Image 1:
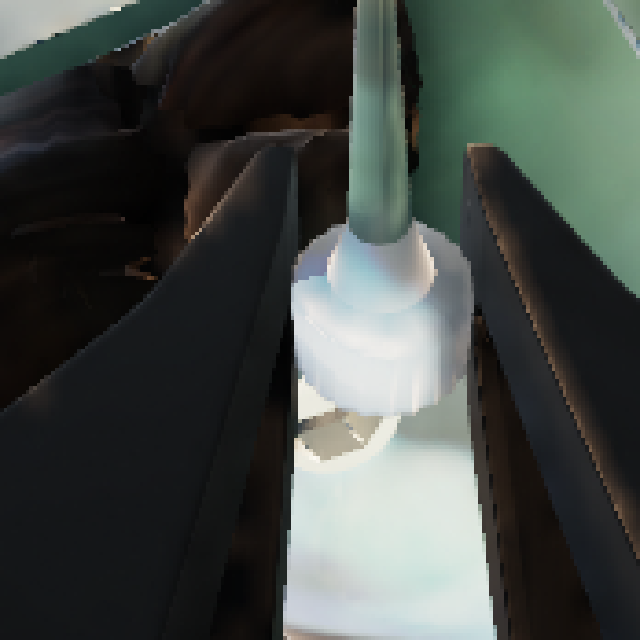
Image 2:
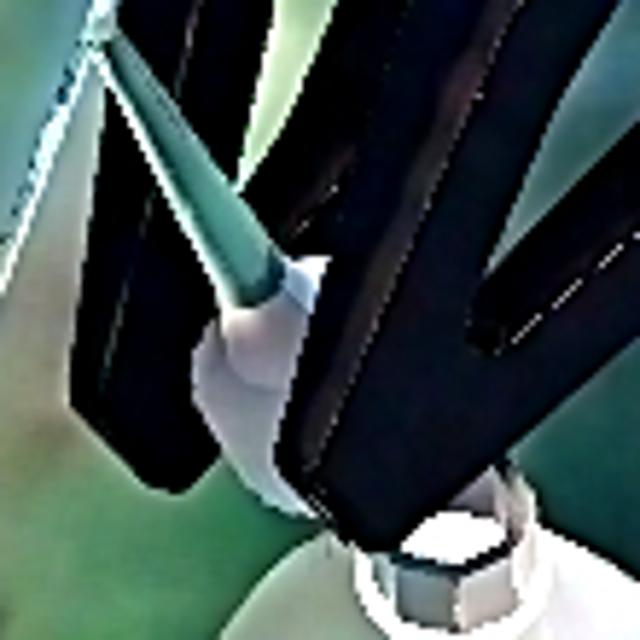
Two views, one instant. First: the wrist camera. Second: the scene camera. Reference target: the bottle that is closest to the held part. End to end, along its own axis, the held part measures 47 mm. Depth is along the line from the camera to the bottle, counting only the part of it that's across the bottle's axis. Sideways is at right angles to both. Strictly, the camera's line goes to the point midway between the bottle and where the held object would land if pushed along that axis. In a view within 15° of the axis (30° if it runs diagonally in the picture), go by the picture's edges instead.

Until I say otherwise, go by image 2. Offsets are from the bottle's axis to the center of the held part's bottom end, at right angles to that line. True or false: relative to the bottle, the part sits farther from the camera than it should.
True
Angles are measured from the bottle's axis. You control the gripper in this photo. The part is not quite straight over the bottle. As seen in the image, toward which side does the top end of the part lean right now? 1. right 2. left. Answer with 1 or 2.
2
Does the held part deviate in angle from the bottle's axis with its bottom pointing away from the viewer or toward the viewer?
toward
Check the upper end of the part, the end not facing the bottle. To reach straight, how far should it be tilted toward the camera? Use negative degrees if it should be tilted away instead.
2.2°
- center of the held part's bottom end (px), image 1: (383, 346)
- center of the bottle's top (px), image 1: (305, 376)
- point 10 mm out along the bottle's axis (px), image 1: (272, 331)
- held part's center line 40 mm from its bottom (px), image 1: (375, 25)
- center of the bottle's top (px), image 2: (449, 507)
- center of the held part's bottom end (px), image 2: (342, 424)
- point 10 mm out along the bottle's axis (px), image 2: (442, 429)
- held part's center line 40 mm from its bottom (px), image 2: (138, 93)
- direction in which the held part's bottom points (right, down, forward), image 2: [0.34, 0.52, 0.78]
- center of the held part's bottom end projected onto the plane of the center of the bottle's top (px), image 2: (346, 459)
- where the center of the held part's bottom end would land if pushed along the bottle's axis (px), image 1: (395, 365)
